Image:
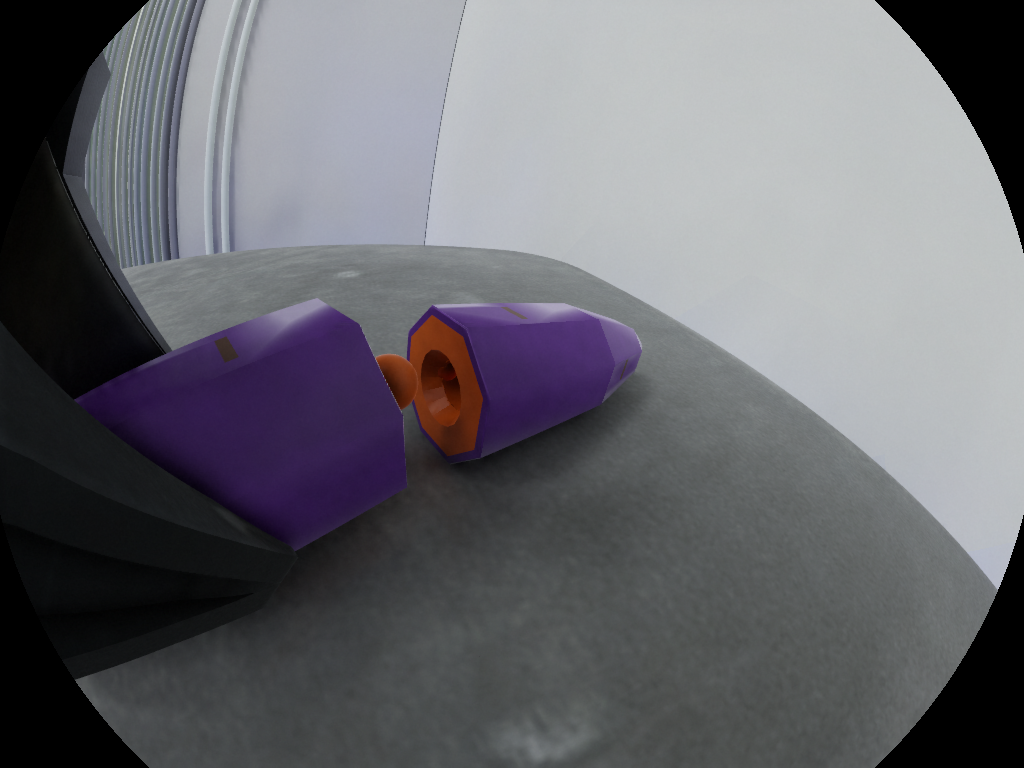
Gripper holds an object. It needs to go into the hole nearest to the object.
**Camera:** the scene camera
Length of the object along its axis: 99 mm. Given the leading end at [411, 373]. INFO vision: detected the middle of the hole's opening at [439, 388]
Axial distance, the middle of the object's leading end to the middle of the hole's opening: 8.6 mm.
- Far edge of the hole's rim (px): [423, 390]
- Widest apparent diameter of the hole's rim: 75 px
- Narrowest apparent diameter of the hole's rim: 35 px
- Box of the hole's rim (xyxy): [422, 351, 460, 424]
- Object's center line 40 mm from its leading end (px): [215, 462]
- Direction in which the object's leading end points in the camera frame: [0.61, -0.34, 0.72]
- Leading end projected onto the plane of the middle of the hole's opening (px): [448, 366]

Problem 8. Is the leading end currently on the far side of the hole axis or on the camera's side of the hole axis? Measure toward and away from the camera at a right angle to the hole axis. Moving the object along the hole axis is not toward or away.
Camera's side

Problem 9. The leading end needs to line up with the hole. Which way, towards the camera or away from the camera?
Away

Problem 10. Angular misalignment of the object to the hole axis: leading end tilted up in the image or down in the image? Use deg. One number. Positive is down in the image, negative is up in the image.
-10

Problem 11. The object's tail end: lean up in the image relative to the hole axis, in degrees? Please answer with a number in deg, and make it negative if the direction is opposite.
-10

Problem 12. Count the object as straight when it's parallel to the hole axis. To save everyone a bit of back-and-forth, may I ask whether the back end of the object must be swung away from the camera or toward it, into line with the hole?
Away

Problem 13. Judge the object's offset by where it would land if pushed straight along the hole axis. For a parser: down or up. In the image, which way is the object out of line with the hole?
up

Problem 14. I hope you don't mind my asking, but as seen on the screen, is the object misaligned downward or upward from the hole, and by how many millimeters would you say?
Upward, 4.2 mm
